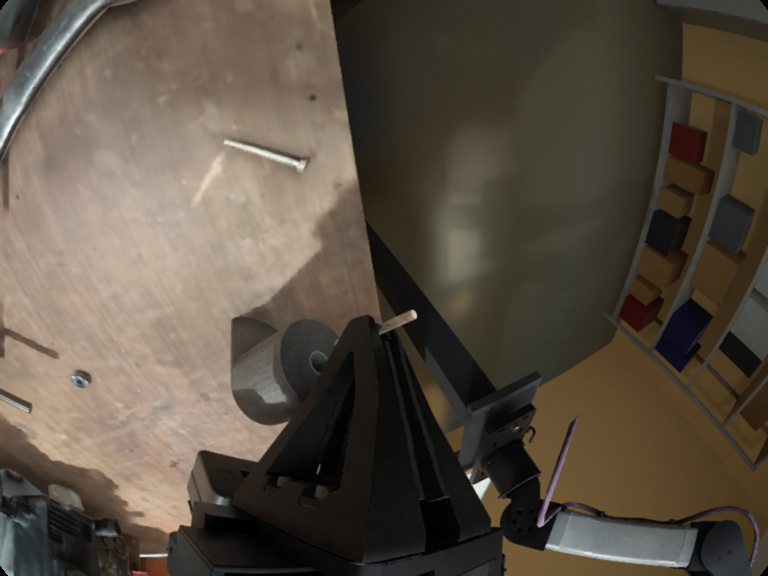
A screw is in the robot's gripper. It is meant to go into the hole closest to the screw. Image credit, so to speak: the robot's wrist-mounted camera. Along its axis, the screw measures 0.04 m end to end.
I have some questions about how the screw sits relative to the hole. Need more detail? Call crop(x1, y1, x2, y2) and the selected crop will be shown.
crop(280, 310, 380, 410)
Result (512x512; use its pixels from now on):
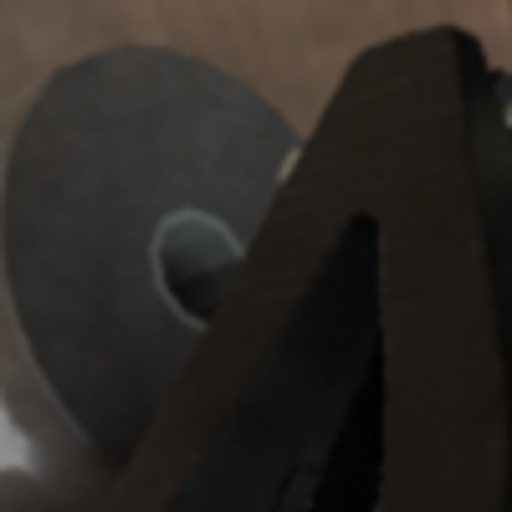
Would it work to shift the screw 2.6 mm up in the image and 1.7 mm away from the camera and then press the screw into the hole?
Not yet. That move goes the wrong way. Tilt the screw's back end 7° away from the camera, pivoting on its leading end. Move the screw 2.6 mm down in the image and 1.7 mm away from the camera. Then slide it straight in.
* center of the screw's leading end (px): [309, 188]
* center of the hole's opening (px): [203, 271]
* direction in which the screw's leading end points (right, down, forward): [-0.70, 0.39, 0.60]
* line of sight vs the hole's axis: 45°
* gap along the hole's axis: 17.1 mm
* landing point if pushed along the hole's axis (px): [178, 250]
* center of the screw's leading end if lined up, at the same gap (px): [335, 211]
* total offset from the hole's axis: 3.1 mm
